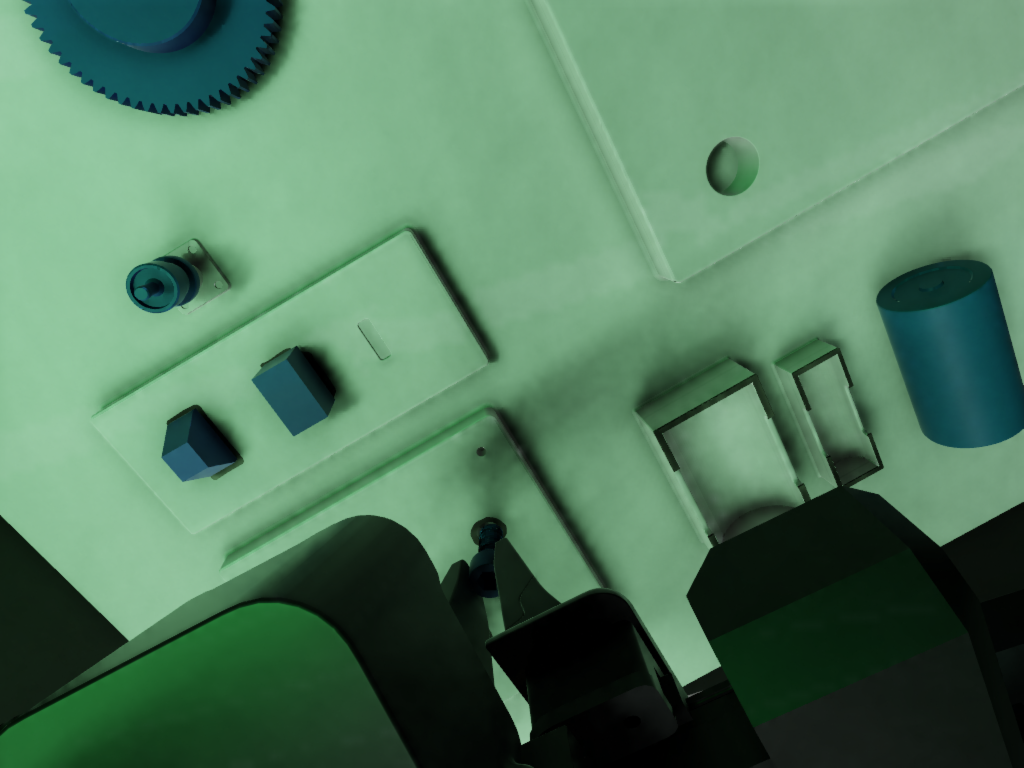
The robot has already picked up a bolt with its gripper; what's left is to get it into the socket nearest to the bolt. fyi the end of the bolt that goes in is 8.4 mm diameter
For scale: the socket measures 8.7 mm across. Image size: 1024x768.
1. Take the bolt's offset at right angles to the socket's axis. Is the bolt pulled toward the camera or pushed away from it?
pulled
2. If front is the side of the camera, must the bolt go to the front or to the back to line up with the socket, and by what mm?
To the back, 2.4 mm.
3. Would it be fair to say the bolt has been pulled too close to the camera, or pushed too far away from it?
pulled
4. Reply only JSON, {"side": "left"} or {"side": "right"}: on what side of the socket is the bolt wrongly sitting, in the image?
{"side": "right"}
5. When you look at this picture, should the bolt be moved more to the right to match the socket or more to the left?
left
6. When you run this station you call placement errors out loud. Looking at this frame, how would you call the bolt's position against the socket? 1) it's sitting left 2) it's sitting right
2
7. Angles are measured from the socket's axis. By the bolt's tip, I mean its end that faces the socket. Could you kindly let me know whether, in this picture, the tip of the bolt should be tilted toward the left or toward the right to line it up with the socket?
The tip should be tilted toward the left.
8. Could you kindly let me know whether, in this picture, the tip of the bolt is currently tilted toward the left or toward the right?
The tip is tilted toward the right.
